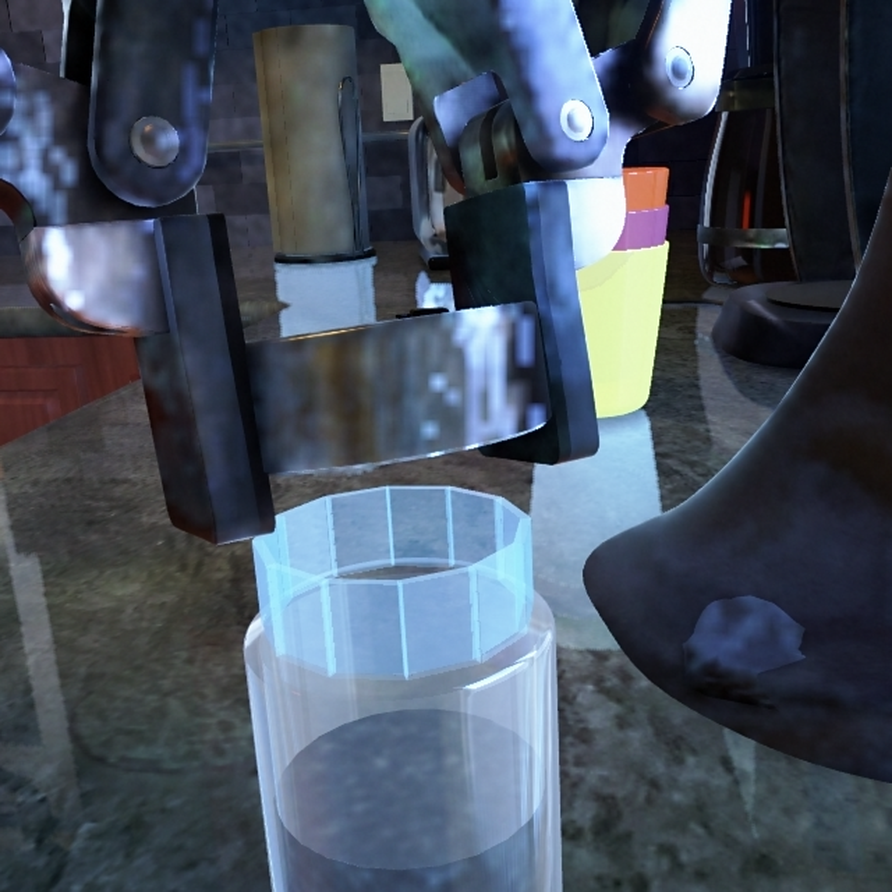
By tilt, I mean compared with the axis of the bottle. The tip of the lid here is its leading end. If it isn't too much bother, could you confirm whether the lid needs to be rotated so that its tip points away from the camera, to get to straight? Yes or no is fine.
Yes
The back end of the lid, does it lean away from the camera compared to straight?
Yes
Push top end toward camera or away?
toward
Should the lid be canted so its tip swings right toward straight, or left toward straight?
Left
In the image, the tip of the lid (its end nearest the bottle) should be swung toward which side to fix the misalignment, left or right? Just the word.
left
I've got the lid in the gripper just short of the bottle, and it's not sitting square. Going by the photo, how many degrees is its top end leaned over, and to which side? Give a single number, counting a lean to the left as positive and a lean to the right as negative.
5°
